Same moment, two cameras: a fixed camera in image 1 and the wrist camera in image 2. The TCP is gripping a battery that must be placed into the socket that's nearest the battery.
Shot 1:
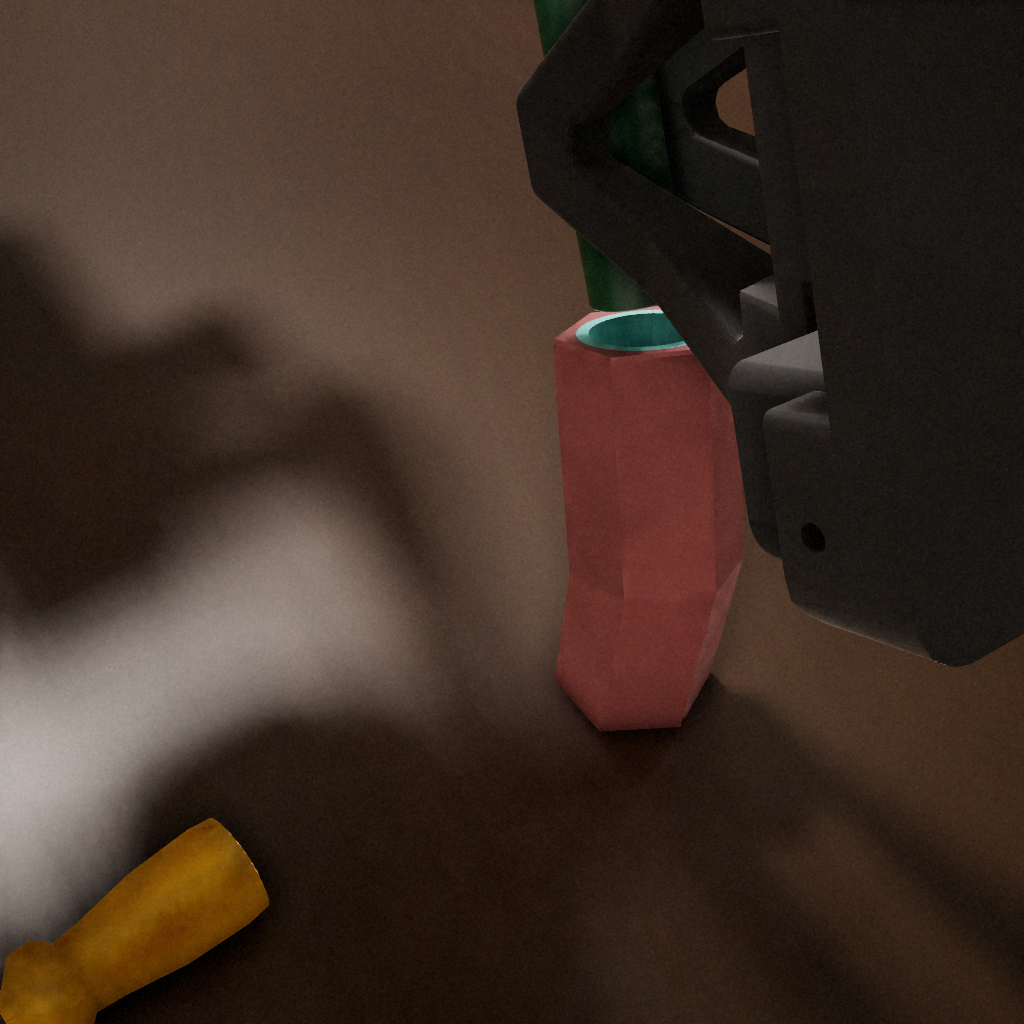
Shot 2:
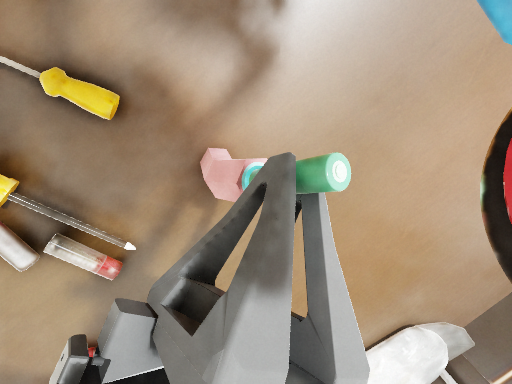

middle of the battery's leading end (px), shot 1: [639, 299]
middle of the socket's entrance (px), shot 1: [646, 329]
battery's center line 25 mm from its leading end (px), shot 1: [608, 119]
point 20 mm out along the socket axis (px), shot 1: [639, 189]
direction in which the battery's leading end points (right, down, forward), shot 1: [0.20, 0.92, 0.33]
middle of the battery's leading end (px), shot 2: [259, 182]
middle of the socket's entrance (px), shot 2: [257, 181]
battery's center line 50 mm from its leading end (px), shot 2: [341, 171]
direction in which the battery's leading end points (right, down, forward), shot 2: [-0.57, 0.05, 0.82]
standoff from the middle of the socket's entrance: 5.1 mm
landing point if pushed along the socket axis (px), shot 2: [253, 182]
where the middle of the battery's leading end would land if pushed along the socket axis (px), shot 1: [641, 334]
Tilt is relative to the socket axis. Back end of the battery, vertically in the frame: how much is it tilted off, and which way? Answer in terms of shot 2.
8°, up
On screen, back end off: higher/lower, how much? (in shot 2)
Higher, 8°
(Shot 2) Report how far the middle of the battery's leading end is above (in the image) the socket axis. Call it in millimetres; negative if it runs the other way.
-0.7
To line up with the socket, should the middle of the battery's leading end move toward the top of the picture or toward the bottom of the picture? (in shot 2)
up
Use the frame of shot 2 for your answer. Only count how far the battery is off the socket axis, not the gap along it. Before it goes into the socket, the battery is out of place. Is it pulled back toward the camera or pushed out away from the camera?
Pulled back
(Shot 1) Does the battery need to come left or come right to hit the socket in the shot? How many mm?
Right, 0.7 mm
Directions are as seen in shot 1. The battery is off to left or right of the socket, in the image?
Left
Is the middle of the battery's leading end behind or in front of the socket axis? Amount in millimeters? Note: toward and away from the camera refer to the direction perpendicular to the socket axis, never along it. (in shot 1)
in front, 2.5 mm
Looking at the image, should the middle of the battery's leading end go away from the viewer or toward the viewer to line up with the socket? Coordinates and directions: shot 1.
away
